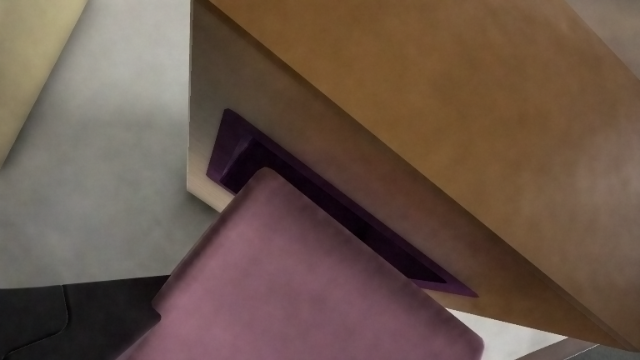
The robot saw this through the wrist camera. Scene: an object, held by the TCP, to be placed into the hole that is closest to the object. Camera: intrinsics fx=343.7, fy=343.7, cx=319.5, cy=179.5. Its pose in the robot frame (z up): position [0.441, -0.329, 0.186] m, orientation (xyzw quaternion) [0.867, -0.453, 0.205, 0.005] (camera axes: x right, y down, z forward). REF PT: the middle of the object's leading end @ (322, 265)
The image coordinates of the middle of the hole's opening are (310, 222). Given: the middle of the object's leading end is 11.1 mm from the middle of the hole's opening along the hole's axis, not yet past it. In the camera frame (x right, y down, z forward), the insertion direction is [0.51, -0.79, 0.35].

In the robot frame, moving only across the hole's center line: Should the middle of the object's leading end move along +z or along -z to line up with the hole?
-z
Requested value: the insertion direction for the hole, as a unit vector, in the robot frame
[1.00, 0.00, 0.00]
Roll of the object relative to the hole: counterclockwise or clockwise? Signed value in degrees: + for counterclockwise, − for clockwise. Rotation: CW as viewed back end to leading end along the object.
0
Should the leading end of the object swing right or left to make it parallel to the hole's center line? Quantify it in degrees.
1° left
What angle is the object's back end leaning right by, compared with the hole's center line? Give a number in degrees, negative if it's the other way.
-1
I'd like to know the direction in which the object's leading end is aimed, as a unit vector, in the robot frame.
[0.99, -0.05, -0.12]
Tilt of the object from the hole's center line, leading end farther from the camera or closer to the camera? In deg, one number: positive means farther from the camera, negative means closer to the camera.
7
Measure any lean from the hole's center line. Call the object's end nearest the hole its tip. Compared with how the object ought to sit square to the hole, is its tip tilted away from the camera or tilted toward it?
Away from the camera
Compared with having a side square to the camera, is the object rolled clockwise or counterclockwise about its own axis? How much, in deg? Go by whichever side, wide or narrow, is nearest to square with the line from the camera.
19° clockwise
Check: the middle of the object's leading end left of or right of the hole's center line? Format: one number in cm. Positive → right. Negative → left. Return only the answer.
0.97
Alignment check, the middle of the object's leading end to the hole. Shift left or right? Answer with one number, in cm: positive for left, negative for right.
0.97
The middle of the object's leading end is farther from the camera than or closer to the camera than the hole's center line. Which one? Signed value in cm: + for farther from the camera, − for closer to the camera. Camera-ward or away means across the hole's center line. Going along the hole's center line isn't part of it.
-0.99
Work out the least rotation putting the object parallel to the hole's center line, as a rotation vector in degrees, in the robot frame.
[0, -7, 3]
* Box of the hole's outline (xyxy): [218, 130, 450, 284]
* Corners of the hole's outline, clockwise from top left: (244, 130), (450, 284), (344, 269), (218, 181)
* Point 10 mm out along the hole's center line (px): (293, 249)
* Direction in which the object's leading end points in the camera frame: [0.50, -0.73, 0.47]
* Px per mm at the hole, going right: 3.1
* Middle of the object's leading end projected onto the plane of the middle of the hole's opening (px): (341, 231)
